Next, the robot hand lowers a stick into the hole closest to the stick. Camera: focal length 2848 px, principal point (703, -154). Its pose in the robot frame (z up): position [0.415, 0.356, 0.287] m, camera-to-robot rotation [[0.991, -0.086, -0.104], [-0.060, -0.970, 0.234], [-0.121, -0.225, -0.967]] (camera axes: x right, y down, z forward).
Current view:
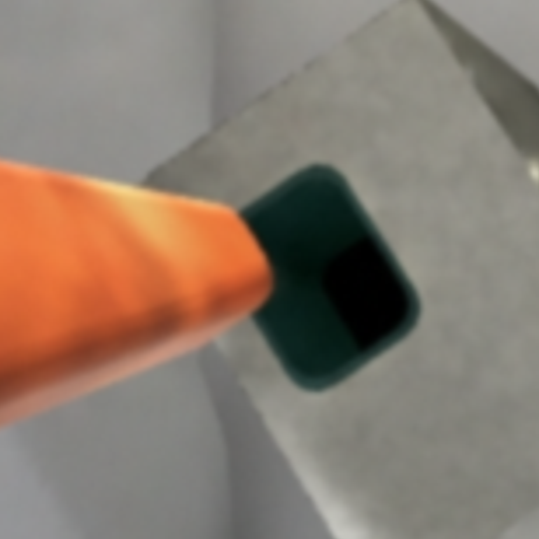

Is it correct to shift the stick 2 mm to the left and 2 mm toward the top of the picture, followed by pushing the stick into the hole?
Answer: No. Tilt the stick's rear end 6° toward the top of the picture, pivoting on its leading end. Then make that move, and push it straight in.

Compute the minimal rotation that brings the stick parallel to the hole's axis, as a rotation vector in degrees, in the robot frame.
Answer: [-6, 1, 0]

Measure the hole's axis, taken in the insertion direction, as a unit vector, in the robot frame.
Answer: [0.00, 0.00, -1.00]

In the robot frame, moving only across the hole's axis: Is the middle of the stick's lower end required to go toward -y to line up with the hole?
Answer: no

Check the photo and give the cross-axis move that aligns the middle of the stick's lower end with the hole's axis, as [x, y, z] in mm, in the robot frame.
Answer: [-2.3, 2.6, 0.0]

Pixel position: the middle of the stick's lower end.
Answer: (212, 275)

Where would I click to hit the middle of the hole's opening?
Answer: (316, 277)

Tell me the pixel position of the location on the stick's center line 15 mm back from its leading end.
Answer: (124, 281)

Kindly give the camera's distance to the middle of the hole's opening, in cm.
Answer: 19.2 cm

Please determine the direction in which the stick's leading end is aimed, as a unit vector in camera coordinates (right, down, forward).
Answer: [0.12, 0.13, 0.98]

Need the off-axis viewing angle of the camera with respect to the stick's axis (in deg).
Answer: 17°

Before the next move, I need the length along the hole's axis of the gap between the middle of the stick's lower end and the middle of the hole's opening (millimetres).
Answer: 32 mm

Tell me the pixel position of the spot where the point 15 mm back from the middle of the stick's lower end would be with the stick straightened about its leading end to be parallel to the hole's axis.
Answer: (126, 251)

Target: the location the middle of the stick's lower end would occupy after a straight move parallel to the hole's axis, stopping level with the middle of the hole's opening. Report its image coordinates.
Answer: (352, 314)
